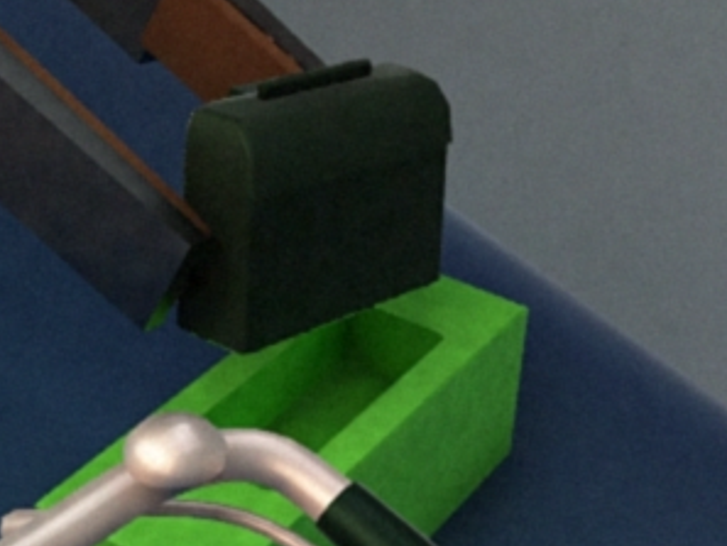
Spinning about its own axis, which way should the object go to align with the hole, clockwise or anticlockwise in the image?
It should go anticlockwise.

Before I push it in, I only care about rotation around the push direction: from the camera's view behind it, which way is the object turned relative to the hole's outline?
Clockwise

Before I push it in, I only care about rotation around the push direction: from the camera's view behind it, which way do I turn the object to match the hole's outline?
Counterclockwise

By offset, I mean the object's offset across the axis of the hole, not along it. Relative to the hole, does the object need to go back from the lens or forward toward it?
Forward toward the lens, 4.3 mm.

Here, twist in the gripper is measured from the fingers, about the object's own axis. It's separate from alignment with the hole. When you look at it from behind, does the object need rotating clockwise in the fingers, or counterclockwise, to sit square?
counterclockwise

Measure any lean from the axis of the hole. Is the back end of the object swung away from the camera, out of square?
Yes

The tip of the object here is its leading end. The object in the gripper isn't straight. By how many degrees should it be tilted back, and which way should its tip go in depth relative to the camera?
10.2°, tip away from the camera
